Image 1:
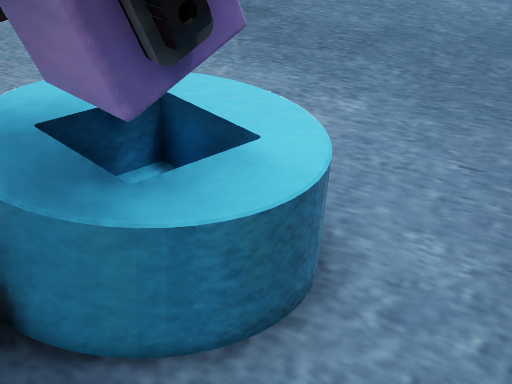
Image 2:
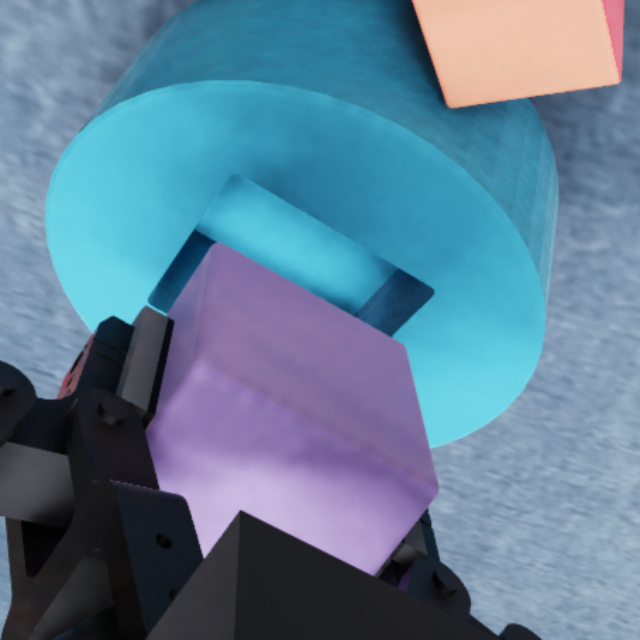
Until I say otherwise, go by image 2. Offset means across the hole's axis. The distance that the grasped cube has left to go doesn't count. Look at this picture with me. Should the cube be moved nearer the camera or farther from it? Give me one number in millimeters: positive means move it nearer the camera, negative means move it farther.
-1.1 mm

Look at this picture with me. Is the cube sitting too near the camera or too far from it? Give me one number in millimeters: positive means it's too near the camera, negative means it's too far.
+1.1 mm

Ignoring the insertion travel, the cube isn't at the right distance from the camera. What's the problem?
It's too close to the camera.

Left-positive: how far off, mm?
-0.6 mm

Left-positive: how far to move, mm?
0.6 mm

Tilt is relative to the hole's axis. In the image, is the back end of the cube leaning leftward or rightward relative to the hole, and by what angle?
Rightward, 10°

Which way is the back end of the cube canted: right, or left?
It's canted right.

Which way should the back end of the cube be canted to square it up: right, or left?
It should be canted left.

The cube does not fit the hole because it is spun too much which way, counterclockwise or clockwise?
clockwise

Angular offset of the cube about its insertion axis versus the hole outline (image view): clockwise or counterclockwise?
clockwise

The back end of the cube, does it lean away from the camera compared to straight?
No

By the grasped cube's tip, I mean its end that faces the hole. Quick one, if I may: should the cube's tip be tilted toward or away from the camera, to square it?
Toward
